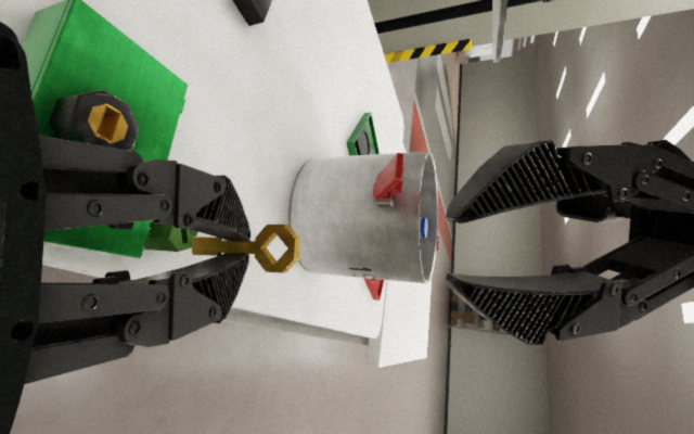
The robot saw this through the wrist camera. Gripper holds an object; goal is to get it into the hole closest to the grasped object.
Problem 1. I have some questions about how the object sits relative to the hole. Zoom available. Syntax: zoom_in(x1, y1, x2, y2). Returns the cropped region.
zoom_in(150, 190, 260, 300)
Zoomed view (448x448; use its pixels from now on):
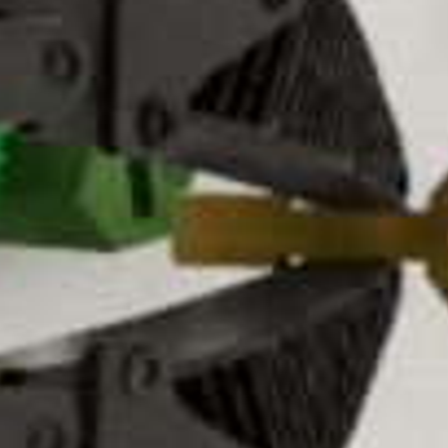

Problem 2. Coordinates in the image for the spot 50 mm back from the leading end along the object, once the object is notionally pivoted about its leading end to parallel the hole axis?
x=444, y=245

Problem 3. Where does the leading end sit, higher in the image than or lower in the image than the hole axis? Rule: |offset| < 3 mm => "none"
Lower

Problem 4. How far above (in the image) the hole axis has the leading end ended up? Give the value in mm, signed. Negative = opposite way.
-6.7

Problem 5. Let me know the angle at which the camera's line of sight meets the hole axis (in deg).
41.7 deg

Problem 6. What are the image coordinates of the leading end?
x=173, y=228

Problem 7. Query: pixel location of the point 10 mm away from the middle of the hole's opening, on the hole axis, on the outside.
x=188, y=184

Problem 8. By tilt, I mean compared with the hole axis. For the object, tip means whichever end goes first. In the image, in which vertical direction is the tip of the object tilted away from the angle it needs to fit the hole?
Down

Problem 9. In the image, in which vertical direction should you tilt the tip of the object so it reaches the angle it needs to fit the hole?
Up

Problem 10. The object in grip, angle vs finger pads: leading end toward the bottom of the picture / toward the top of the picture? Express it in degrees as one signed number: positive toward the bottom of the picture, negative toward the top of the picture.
-0.1

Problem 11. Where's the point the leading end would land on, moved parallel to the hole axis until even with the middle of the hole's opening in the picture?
x=121, y=224

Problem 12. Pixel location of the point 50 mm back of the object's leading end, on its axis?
x=442, y=236

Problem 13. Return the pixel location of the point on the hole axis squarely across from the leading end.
x=192, y=185

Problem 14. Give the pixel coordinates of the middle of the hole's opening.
x=140, y=182

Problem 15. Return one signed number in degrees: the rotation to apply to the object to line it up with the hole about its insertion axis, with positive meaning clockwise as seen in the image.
-12.7

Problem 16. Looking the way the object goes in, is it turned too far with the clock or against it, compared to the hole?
With it

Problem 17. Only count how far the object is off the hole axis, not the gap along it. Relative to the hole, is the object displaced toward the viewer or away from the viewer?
Toward the viewer

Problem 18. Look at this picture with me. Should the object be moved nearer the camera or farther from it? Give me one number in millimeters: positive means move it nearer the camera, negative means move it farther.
-2.8 mm
